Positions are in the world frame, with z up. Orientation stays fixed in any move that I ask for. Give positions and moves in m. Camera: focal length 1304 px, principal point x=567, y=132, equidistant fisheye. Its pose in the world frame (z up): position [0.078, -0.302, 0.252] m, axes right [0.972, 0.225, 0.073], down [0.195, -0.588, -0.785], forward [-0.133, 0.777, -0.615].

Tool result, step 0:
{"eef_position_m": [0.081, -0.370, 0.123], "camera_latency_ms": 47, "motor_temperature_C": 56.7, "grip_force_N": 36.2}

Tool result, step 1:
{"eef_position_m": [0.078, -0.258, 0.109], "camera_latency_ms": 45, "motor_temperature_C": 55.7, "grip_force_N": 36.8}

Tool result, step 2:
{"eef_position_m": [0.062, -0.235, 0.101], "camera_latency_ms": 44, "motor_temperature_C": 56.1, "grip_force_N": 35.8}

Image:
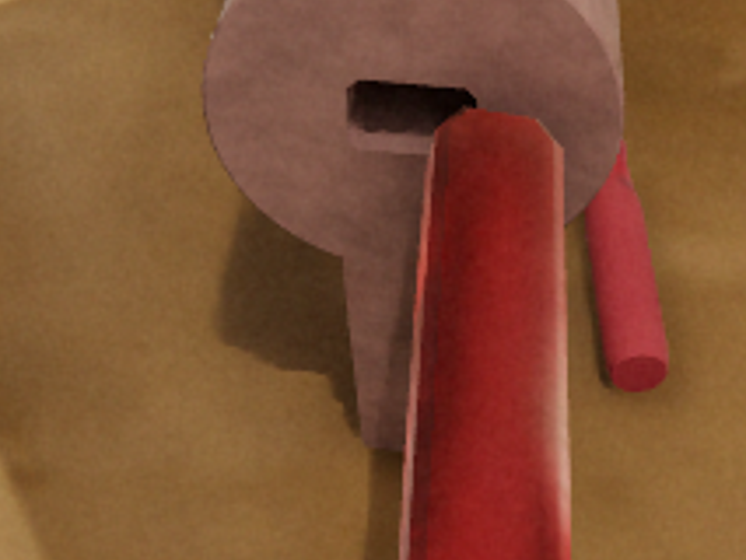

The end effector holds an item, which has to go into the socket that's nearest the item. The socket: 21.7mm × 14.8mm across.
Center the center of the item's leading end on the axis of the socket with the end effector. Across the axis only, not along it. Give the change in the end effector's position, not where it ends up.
[-0.014, -0.003, 0.000]
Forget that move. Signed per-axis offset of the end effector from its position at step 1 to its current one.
[-0.016, 0.023, -0.008]
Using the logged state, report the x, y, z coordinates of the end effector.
[0.062, -0.235, 0.101]
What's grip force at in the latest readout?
35.8 N
